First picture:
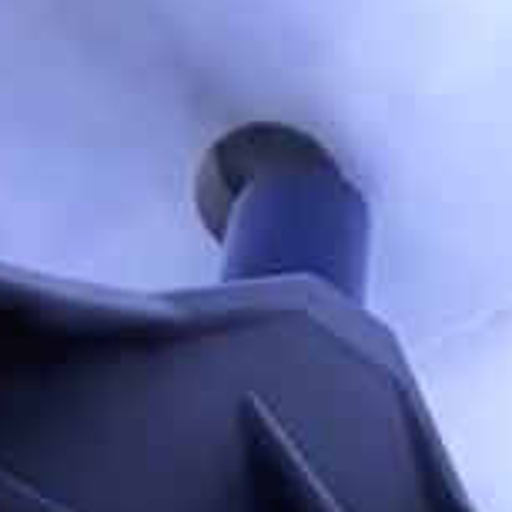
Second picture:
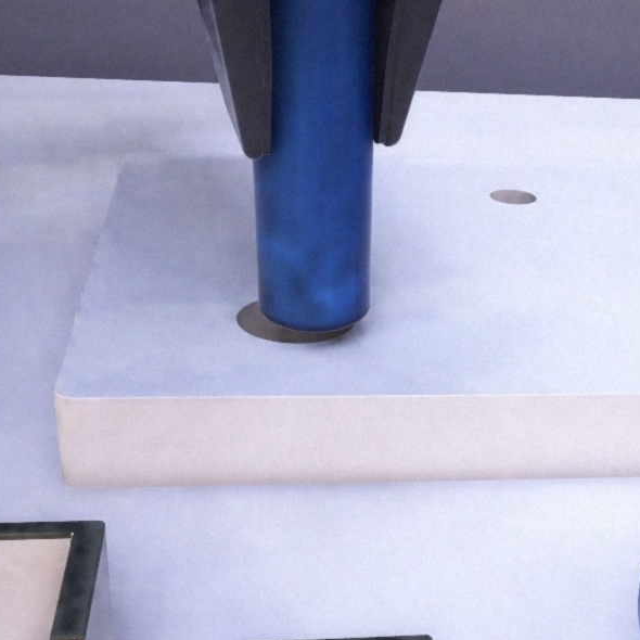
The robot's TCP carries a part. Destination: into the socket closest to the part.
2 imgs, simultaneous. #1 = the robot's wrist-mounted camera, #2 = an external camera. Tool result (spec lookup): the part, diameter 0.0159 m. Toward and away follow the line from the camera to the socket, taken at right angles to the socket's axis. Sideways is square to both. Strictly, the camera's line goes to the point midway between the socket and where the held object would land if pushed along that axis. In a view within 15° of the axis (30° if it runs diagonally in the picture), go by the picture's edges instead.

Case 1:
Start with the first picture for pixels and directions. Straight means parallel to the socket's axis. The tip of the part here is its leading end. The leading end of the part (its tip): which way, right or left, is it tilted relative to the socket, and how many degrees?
Left, 4.9°

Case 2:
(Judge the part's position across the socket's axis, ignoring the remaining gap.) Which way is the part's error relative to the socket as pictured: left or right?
Right

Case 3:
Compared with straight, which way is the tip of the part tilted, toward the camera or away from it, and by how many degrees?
Toward the camera, 5.9°
